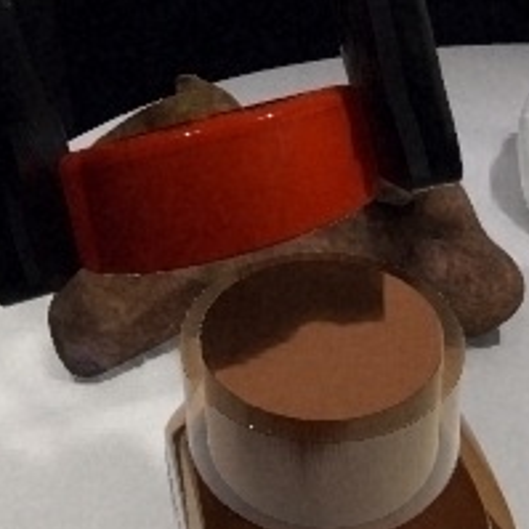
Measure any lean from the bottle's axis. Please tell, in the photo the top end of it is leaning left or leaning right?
left
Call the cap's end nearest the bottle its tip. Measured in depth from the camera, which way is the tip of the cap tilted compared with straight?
Toward the camera
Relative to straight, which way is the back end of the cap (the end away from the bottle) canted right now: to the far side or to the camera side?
Far side
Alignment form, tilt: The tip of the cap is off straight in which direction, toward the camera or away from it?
The tip is off straight by 14° toward the camera.
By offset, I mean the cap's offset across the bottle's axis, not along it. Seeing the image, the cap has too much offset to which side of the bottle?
The left
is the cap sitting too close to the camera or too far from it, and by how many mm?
too far from the camera, 10.5 mm
